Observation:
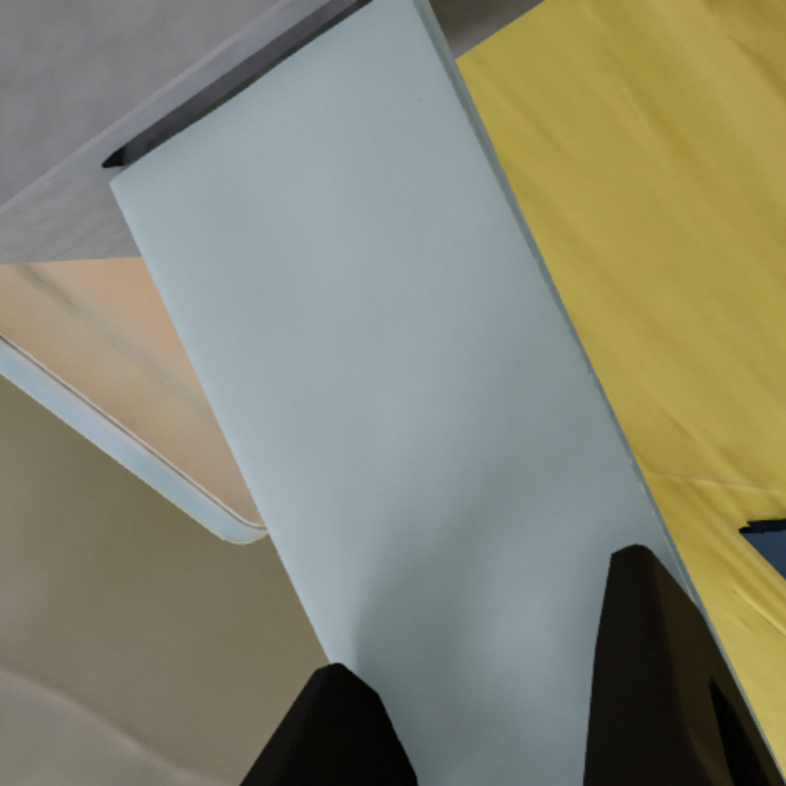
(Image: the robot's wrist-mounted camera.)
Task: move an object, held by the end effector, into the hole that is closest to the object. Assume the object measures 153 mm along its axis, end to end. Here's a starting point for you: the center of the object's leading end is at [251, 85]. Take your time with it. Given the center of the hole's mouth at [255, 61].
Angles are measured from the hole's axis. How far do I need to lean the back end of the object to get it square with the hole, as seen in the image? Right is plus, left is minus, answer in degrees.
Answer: 1.5°
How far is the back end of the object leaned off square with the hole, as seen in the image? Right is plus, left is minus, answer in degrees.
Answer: -1.5°
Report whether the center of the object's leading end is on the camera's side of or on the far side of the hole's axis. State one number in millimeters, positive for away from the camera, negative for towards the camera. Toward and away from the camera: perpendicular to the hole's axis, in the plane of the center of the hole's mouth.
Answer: 3
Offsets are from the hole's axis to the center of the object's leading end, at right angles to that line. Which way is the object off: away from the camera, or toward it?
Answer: away
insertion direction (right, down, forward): [-0.45, -0.89, -0.05]
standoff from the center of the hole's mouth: 1 mm
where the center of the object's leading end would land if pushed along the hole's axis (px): [247, 77]
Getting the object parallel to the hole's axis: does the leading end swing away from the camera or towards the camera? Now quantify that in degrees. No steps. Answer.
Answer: towards, 0.7 degrees
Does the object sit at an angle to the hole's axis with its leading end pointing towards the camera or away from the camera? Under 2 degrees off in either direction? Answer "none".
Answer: none
